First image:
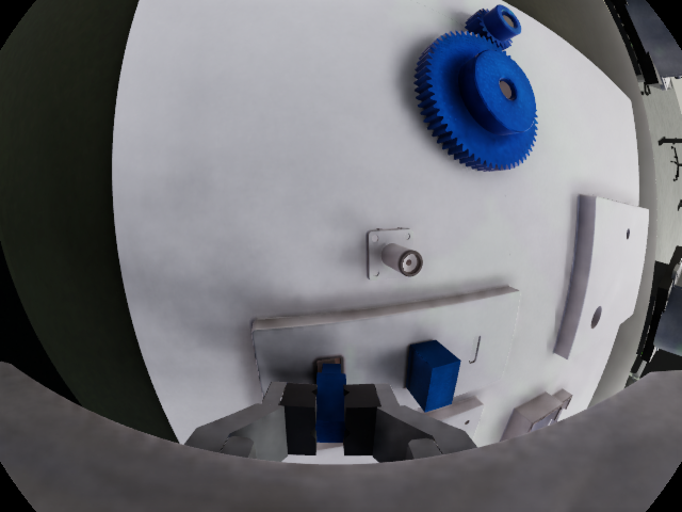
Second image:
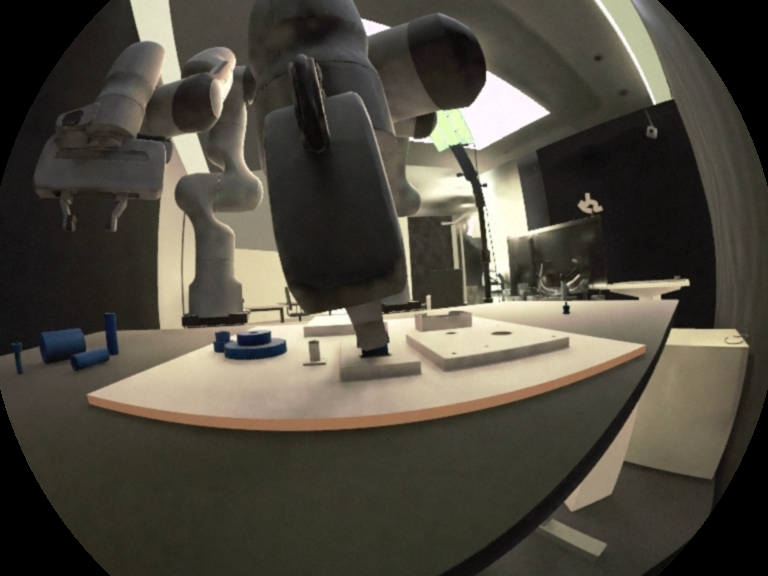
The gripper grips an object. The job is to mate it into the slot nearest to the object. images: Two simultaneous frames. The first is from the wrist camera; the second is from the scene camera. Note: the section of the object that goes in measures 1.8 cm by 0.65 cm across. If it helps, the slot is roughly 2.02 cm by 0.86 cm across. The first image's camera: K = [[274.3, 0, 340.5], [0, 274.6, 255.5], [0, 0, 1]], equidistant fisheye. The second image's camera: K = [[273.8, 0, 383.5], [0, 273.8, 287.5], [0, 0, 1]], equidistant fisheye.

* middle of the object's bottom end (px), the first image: [331, 383]
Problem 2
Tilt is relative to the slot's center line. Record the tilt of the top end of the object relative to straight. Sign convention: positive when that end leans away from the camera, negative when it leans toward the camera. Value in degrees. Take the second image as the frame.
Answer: -11°
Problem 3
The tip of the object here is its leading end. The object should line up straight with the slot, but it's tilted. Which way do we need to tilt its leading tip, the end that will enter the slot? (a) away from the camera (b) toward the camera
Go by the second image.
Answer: b
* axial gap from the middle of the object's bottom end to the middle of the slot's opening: 1 mm
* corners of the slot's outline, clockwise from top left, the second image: [360, 355], [388, 353], [390, 355], [361, 358]
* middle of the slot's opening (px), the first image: [330, 381]
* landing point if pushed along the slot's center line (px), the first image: [330, 381]
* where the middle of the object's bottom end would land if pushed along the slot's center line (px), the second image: [375, 355]
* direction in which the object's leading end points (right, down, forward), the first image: [-0.03, -0.14, 0.99]
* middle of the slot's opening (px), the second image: [375, 355]
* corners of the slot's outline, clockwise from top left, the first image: [316, 360], [340, 357], [342, 399], [320, 402]
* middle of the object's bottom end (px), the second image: [375, 353]
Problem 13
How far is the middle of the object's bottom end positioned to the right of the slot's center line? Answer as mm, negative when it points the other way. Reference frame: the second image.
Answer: 0
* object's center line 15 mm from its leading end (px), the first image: [331, 409]
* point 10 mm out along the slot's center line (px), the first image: [335, 398]
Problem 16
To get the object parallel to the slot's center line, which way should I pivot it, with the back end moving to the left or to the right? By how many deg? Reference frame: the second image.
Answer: 2 degrees right
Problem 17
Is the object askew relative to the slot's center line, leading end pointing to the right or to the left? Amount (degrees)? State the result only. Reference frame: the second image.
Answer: 2 degrees right
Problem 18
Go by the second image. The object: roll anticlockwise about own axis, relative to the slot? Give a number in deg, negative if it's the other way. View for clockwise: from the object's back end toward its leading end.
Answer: -3
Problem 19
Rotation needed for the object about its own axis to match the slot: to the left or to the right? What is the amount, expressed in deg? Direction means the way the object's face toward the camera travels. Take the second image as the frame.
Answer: 3 degrees right
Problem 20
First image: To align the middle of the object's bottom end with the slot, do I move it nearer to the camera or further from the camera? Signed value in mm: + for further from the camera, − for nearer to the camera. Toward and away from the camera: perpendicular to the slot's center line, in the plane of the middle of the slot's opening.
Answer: 0
